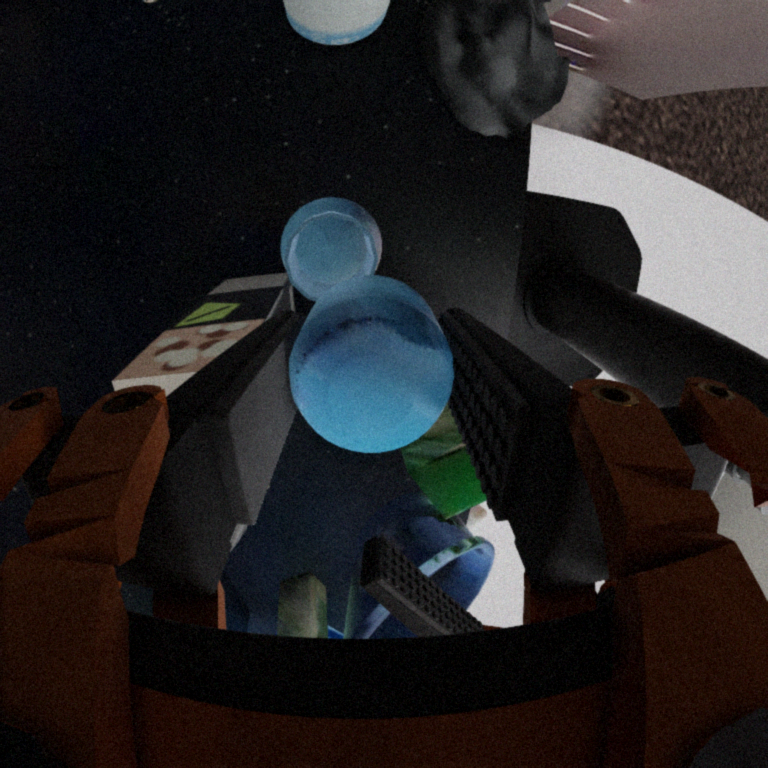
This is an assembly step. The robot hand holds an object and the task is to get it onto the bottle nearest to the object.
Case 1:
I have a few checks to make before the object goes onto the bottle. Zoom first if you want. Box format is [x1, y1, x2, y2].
[200, 170, 470, 440]
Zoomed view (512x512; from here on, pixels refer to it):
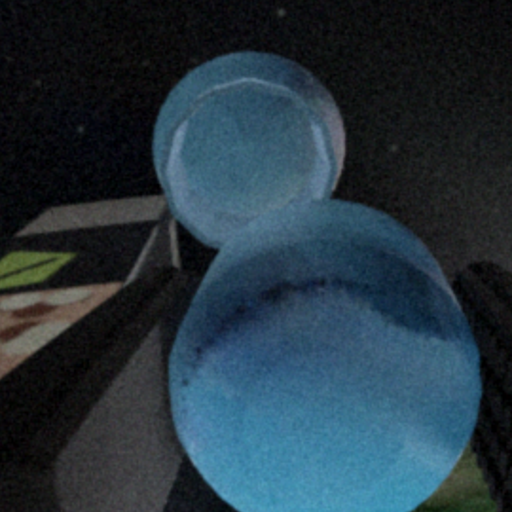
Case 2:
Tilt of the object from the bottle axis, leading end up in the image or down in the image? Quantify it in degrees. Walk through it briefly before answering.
Leading end at [324, 326]
30 mm back along its center line: [324, 417]
If it were straight, that would be at [350, 418]
The difference has a component of 1.6 px up in the image
At about 7.83 px/mm, that's 1.6 / 7.83 = 0.2 mm
Its rear end leans asin(0.2 / 30) = 0° that way
=> 0°
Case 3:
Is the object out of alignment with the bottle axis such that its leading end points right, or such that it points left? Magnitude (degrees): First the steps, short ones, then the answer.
Leading end at [324, 326]
30 mm back along its center line: [324, 417]
If it were straight, that would be at [350, 418]
The difference has a component of 25.2 px left
At about 8.8 px/mm, that's 25.2 / 8.8 = 2.9 mm
Its rear end leans asin(2.9 / 30) = 6° that way, so its leading end points right
=> Right, 6°
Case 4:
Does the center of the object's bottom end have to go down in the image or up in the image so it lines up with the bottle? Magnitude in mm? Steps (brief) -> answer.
Leading end at [324, 326], bottle at [248, 169]
Gap along the axis ≈ 32.5 mm
Pushed straight on, it lands at [308, 267]
Its miss has a component of 100.1 px down in the image
Scale that way ≈ 5.2 px/mm
Offset = 100.1 / 5.2 = 19.2 mm
=> Up, 19.2 mm
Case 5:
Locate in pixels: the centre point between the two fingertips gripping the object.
[324, 333]
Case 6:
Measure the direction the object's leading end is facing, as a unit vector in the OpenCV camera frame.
[-0.03, -0.44, 0.90]
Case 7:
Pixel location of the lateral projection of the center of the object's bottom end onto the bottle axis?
[248, 202]
